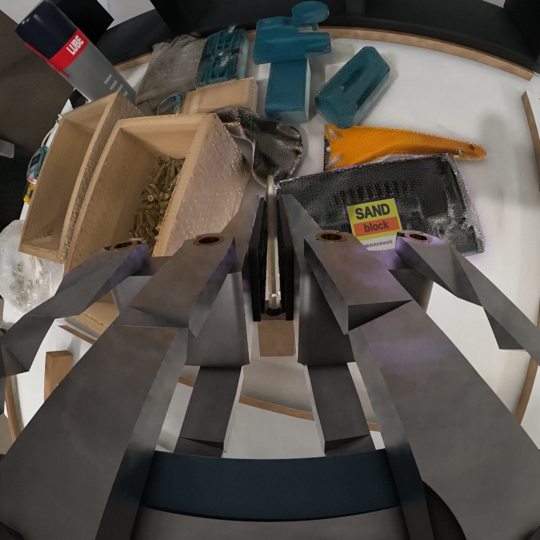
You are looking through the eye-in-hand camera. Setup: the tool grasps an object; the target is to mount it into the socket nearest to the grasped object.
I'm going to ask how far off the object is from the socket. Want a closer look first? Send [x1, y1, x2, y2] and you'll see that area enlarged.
[230, 240, 330, 340]
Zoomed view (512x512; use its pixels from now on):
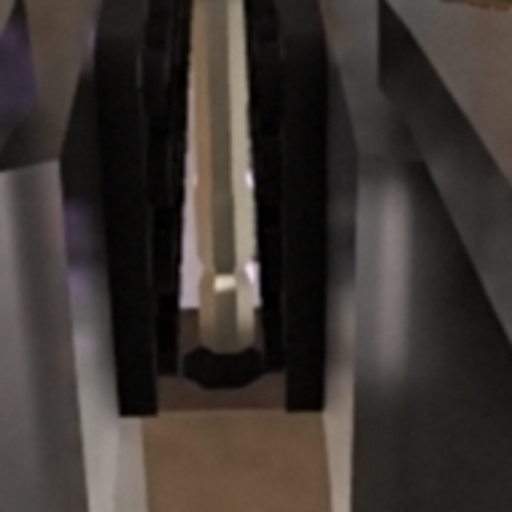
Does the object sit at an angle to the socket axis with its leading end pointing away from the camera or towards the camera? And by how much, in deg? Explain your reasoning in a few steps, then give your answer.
If it were straight, the object would be seen about 56° from end-on
It's seen about 52° from end-on
Its back end leans 56 - 52 = 4° towards the camera, so its leading end points away from the camera
Final answer: away, 4°
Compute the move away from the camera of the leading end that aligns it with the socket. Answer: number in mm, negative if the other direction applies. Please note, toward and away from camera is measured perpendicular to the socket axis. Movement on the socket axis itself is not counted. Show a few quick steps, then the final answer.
Leading end at (227, 335), socket at (224, 365)
Gap along the axis ≈ 2.1 mm
Pushed straight in, it lands at (227, 351)
Its miss has a component of 13.3 px away from the camera
Scale that way ≈ 5.09 px/mm
Offset = 13.3 / 5.09 = 2.6 mm
Final answer: -2.6
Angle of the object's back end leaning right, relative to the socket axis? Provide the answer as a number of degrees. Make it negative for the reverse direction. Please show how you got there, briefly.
Leading end at (227, 335)
30 mm back along its center line: (219, 99)
If it were straight, that would be at (220, 88)
The difference has a component of 1.1 px left
At about 9.95 px/mm, that's 1.1 / 9.95 = 0.1 mm
Its back end leans asin(0.1 / 30) = 0° that way
Final answer: 0
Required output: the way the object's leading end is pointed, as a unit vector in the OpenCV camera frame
[0.03, 0.86, 0.52]
